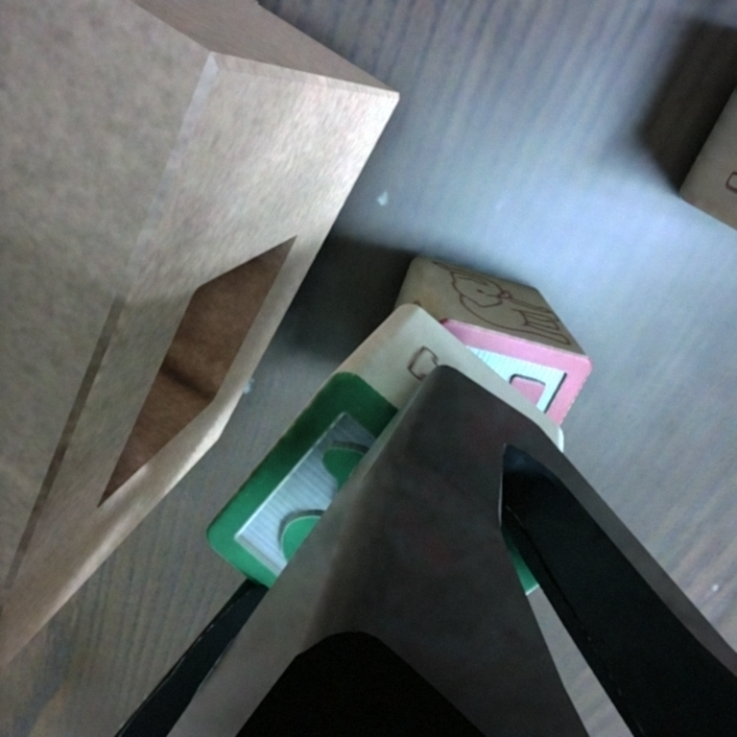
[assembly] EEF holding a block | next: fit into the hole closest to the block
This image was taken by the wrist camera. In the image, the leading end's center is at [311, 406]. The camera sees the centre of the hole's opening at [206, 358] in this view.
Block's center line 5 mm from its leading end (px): [340, 431]
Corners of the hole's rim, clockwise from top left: [195, 287], [298, 233], [213, 401], [95, 510]
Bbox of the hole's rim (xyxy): [95, 233, 298, 510]
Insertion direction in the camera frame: [-0.85, -0.53, -0.01]
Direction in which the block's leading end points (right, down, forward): [-0.76, -0.65, 0.00]
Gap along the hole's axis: 14 mm
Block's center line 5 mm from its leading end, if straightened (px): [344, 426]
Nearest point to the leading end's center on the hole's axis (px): [302, 418]
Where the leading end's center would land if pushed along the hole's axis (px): [217, 347]
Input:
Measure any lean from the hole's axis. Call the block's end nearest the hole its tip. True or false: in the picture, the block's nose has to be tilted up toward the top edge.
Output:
False
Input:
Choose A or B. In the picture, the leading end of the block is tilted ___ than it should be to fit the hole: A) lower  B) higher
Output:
B
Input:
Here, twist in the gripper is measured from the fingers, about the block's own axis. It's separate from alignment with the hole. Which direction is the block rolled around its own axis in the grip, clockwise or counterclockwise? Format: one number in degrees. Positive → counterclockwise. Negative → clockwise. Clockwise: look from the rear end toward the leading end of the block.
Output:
1
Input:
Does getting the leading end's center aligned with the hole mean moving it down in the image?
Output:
Yes
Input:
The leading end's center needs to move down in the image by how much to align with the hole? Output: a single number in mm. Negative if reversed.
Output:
2
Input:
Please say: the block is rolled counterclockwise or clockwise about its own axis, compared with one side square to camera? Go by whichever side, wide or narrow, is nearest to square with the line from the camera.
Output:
Counterclockwise
